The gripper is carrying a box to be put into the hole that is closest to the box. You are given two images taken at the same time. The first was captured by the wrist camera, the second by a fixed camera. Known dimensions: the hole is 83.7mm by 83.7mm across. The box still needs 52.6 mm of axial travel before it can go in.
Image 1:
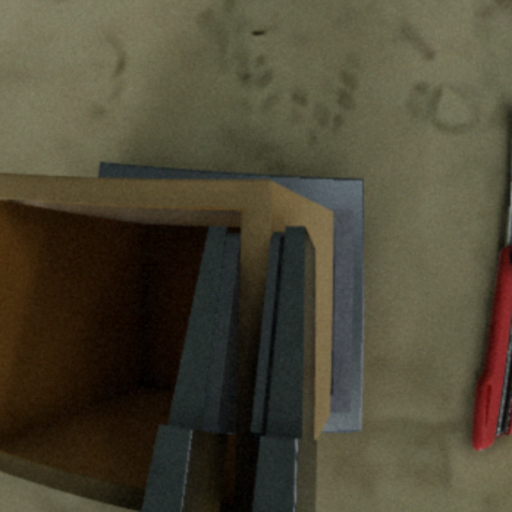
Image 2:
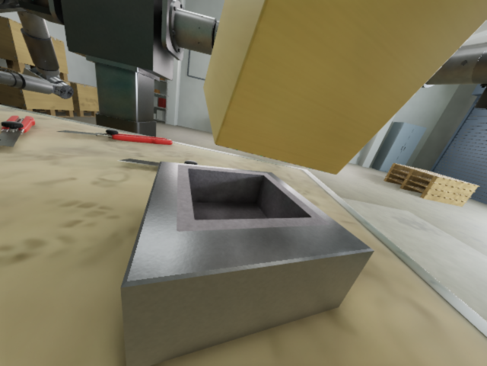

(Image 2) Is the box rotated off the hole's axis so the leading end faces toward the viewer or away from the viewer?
away

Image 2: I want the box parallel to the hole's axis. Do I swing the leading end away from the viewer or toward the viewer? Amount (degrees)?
toward, 16 degrees

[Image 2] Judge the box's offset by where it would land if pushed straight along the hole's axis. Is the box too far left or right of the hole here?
right

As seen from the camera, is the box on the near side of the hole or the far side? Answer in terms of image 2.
near
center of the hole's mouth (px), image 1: (247, 309)
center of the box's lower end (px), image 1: (228, 312)
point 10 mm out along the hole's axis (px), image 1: (248, 309)
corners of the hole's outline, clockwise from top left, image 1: (163, 217), (335, 226), (332, 395), (153, 389)
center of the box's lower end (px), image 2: (264, 127)
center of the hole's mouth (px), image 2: (241, 189)
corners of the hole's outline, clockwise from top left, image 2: (187, 168), (263, 175), (312, 217), (194, 220)
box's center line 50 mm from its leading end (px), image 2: (309, 40)
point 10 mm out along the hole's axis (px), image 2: (243, 178)
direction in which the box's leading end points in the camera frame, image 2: [-0.40, 0.71, 0.58]
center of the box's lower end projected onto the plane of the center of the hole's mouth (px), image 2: (247, 195)
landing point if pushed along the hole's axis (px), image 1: (223, 311)
